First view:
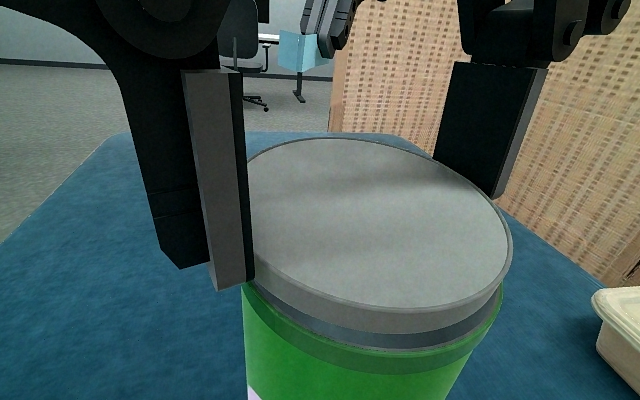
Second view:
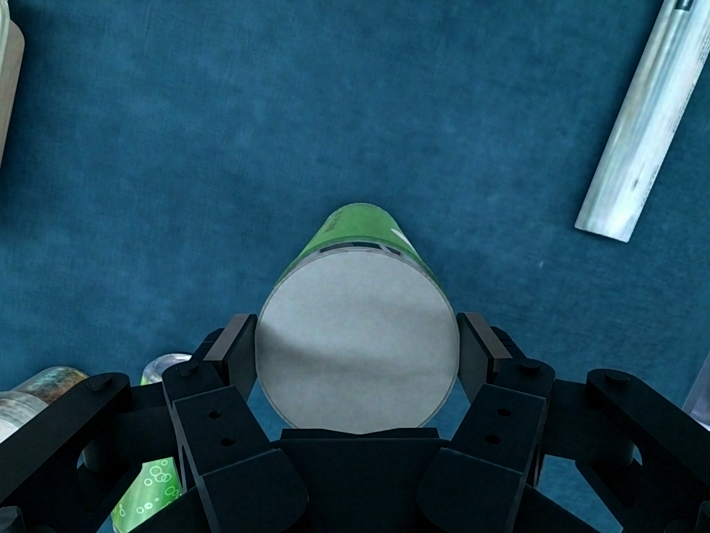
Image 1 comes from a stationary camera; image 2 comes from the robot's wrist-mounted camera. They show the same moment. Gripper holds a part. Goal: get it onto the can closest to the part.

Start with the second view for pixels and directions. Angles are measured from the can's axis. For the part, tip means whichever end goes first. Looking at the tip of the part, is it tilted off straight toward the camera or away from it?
Away
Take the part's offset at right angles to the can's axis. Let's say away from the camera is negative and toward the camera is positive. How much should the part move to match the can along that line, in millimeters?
+4 mm
